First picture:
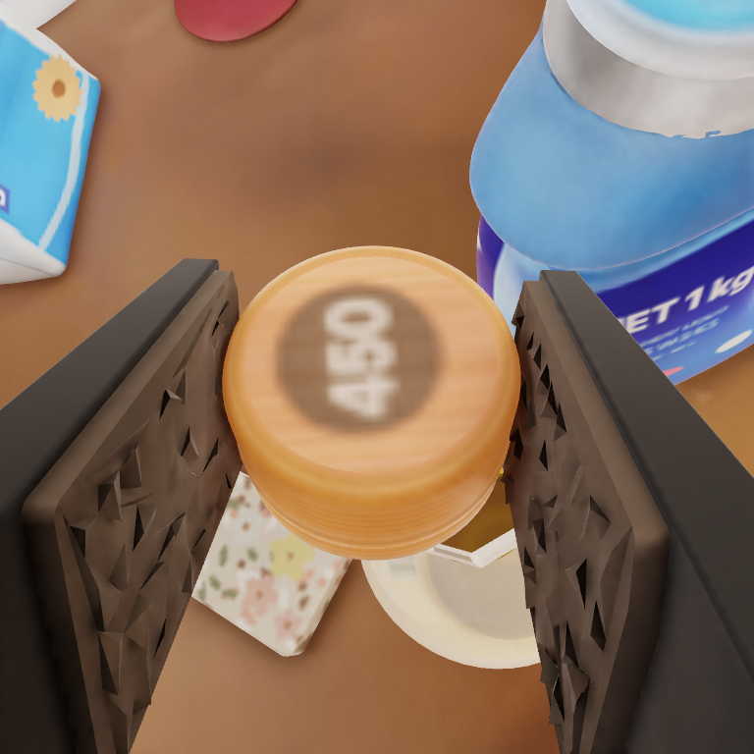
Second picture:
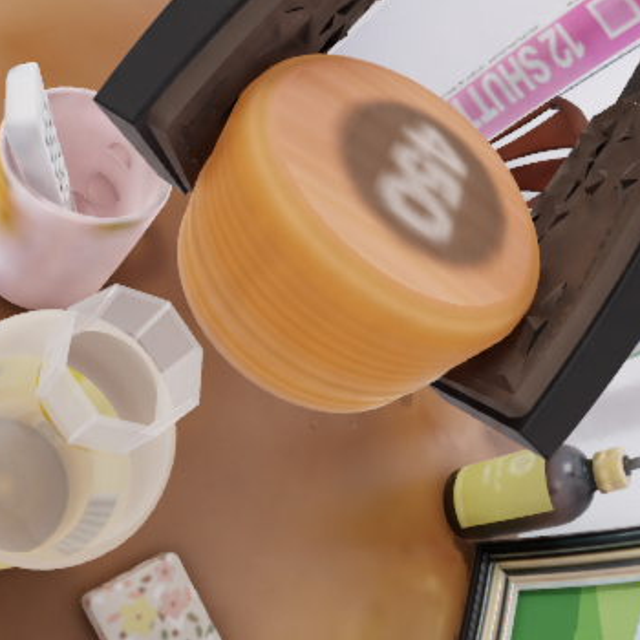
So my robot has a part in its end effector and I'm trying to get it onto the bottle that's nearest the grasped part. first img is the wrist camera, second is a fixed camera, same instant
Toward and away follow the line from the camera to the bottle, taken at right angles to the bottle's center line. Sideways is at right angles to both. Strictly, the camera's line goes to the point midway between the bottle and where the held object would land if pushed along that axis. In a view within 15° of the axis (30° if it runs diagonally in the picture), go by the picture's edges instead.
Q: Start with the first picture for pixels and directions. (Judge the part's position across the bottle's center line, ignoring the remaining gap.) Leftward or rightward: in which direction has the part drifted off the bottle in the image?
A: Leftward
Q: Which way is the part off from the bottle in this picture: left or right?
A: left
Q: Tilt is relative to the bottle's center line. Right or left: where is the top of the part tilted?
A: right
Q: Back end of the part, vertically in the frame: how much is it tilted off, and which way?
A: 11°, up
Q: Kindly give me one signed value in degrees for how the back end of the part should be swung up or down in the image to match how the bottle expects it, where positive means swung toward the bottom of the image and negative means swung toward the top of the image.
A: +11°
